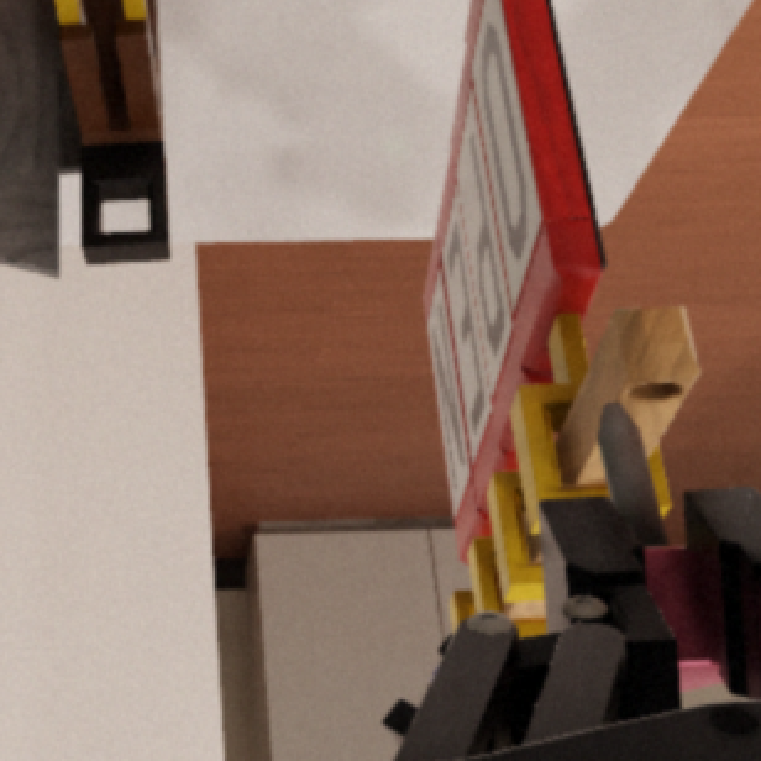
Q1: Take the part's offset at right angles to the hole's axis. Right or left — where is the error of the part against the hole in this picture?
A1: Left
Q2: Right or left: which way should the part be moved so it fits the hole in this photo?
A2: right
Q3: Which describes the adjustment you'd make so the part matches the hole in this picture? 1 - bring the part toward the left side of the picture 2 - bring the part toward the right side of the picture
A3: 2
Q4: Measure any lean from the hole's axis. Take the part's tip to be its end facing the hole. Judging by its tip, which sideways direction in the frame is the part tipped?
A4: Left
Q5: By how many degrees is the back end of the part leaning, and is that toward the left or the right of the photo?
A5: 2°, toward the right.
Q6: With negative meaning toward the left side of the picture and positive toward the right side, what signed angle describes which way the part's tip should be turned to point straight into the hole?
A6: +2°
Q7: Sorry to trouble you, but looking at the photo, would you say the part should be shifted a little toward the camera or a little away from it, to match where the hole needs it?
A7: away
